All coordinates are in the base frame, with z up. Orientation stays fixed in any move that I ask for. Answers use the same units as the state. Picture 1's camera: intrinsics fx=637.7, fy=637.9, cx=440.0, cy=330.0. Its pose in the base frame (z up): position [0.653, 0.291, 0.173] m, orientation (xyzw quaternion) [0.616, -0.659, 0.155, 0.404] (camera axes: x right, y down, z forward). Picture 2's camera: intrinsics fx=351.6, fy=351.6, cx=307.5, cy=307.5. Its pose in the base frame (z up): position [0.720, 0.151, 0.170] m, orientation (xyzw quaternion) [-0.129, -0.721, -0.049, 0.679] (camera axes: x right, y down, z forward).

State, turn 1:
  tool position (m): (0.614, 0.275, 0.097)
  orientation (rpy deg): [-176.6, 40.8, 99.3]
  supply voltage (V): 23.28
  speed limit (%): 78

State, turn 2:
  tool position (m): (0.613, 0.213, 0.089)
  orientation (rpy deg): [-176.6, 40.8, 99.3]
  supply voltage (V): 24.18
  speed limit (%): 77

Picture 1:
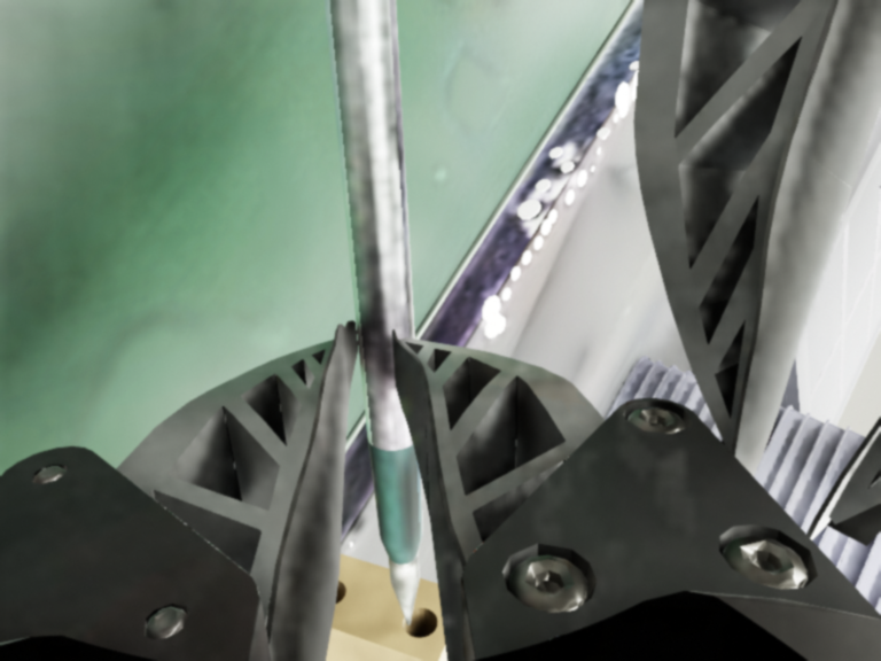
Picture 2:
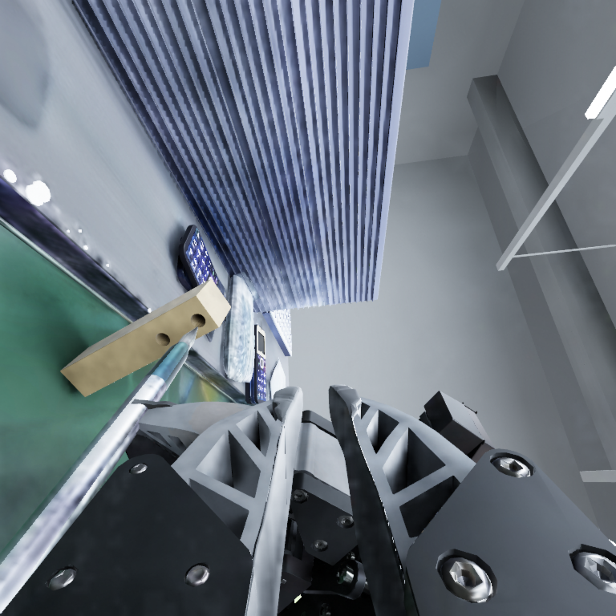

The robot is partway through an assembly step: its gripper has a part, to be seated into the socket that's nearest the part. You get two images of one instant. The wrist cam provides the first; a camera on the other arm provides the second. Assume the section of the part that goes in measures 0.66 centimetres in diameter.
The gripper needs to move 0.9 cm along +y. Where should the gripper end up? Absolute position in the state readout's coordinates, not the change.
(0.613, 0.222, 0.089)
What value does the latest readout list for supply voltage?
24.18 V
